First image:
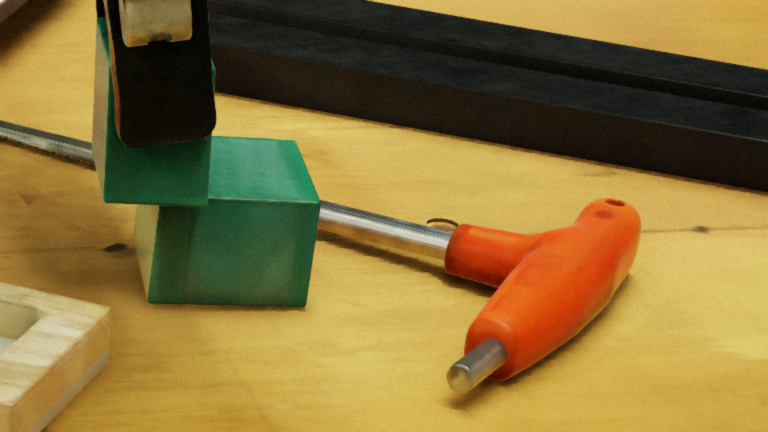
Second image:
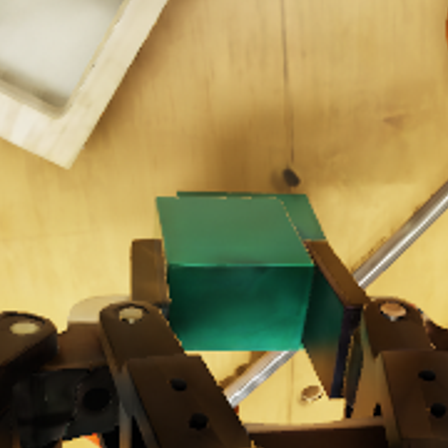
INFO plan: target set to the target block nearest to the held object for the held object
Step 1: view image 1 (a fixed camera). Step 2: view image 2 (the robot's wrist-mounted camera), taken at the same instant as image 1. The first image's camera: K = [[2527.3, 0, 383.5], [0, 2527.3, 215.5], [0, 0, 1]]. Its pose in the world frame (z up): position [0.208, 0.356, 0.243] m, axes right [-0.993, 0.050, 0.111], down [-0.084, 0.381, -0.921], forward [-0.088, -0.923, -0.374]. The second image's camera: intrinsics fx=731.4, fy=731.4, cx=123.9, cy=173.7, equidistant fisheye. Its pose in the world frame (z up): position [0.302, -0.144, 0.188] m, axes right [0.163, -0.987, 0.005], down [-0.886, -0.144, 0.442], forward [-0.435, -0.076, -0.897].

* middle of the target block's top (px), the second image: x=250, y=301
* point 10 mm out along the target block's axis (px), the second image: x=256, y=323
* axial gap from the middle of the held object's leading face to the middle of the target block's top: 0.4 mm
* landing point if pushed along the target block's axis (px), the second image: x=214, y=235
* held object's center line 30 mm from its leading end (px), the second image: x=229, y=307
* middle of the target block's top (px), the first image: x=231, y=165
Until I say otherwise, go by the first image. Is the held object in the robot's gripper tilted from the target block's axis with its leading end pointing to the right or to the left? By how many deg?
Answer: left, 1°
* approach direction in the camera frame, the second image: [0.00, -0.44, 0.90]
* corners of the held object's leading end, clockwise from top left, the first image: x=90, y=151, x=190, y=156, x=207, y=208, x=103, y=204
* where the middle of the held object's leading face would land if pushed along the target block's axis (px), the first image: x=147, y=181
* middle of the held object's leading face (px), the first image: x=148, y=179
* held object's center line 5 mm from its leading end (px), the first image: x=149, y=159
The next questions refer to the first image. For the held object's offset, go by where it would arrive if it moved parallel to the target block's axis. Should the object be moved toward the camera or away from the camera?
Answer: away from the camera
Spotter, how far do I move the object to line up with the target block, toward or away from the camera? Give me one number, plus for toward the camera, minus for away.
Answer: -14.9 mm
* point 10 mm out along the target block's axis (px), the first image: x=235, y=125
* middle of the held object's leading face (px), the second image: x=214, y=236
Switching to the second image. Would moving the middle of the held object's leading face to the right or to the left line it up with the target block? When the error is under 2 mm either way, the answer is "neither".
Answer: right
